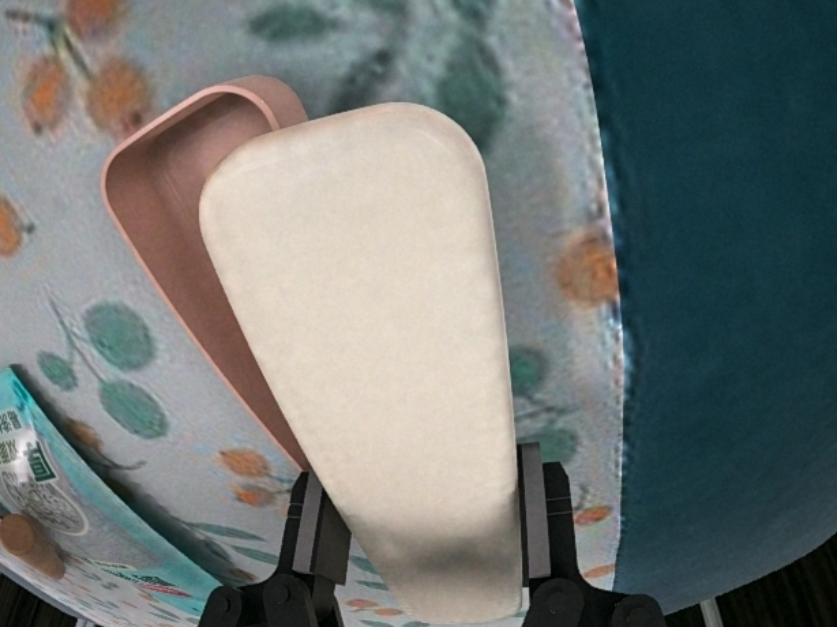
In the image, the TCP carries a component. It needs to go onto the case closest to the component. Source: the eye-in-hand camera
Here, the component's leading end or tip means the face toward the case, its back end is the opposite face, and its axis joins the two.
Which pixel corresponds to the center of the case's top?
(354, 447)
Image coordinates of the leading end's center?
(426, 494)
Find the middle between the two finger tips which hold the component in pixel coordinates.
(428, 472)
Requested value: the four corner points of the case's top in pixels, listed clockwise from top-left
(82, 170), (250, 59), (500, 559), (402, 574)
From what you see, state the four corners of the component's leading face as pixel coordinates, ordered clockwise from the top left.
(190, 159), (471, 87), (522, 605), (411, 611)
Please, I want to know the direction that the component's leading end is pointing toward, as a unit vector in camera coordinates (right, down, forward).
[0.06, -0.55, 0.83]
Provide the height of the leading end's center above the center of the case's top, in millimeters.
8.9 mm
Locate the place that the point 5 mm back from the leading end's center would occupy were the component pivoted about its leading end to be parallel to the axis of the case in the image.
(427, 509)
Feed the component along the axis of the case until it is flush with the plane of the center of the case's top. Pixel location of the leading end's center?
(426, 469)
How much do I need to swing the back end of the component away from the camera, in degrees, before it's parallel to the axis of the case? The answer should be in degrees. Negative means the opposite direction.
2.9
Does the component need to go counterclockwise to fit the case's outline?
Yes
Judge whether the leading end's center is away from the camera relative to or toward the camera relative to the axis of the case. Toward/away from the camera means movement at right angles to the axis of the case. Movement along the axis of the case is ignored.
away
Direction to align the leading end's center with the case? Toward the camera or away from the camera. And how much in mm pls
toward, 9.2 mm
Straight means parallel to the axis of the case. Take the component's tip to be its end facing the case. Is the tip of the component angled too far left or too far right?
Too far right
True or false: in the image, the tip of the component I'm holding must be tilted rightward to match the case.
False
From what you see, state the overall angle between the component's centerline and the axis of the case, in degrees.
4.8 degrees
